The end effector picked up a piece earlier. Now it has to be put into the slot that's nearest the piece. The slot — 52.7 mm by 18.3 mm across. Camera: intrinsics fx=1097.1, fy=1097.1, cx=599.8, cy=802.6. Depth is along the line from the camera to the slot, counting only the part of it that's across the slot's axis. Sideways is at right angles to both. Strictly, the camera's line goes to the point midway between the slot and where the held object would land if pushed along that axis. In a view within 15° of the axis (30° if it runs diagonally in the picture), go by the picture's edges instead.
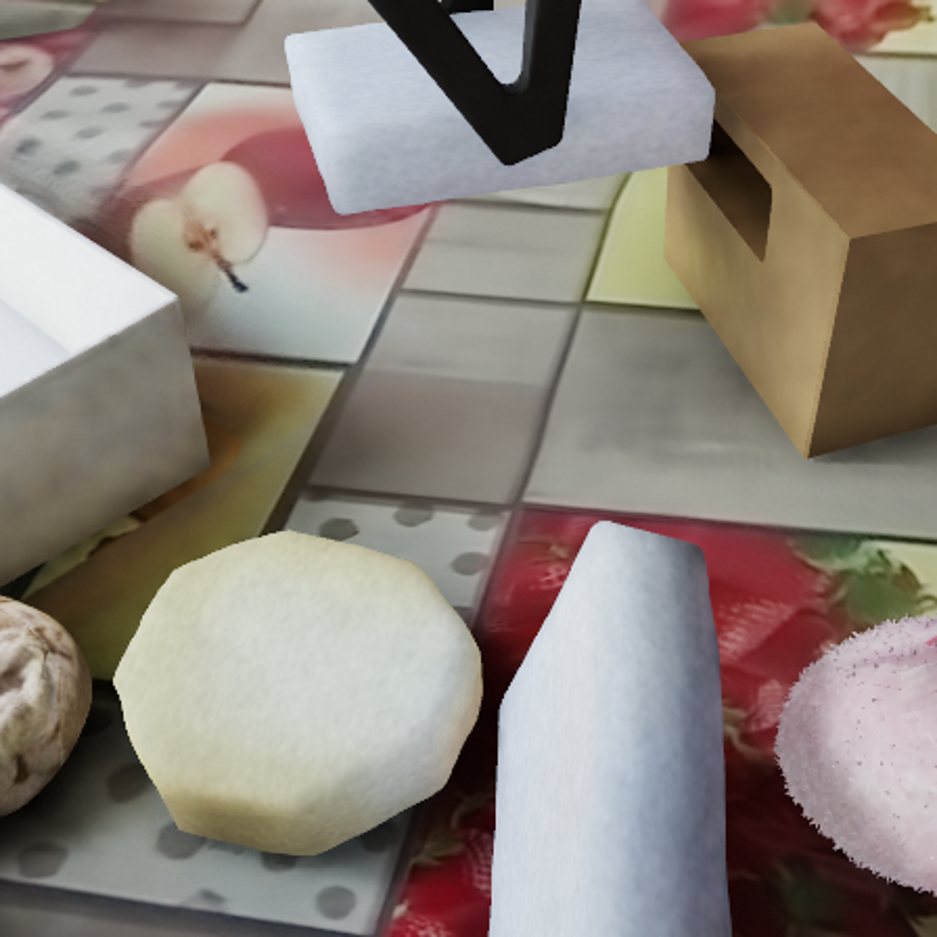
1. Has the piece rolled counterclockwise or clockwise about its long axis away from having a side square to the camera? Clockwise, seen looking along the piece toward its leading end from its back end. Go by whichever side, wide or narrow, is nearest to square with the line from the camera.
Clockwise
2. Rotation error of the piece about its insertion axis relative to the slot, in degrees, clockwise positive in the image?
+2.1
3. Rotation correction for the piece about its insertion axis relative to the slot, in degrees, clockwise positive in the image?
-2.1
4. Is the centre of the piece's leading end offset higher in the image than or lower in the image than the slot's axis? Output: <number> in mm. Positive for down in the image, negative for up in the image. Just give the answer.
-22.3
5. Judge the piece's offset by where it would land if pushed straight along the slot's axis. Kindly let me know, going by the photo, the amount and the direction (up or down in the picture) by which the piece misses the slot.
Up, 22.3 mm
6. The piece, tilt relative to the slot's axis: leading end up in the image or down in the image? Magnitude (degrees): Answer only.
1.2° down
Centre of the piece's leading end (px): [675, 73]
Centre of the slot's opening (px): [724, 173]
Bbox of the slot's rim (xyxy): [682, 86, 774, 265]
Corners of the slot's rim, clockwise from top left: [687, 86], [774, 187], [763, 265], [682, 162]
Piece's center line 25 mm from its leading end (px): [578, 86]
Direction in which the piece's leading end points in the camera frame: [0.94, -0.26, 0.20]
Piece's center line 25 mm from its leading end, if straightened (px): [578, 89]
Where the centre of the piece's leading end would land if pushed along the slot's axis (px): [699, 70]
